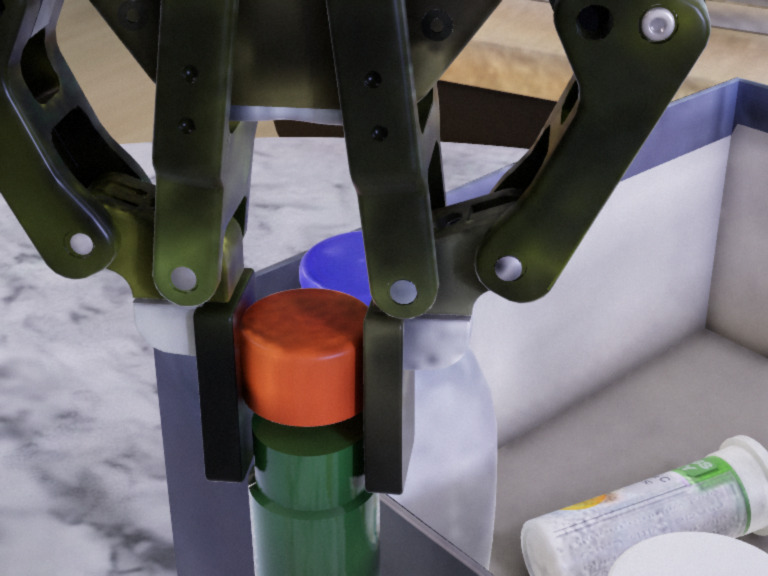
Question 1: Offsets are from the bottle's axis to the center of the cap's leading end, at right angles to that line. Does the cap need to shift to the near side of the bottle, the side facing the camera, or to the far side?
near
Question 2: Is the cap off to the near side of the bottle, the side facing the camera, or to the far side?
far
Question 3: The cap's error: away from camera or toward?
Away from the camera.
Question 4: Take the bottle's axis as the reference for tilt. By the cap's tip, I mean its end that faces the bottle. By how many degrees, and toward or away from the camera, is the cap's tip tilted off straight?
2 degrees, toward the camera.
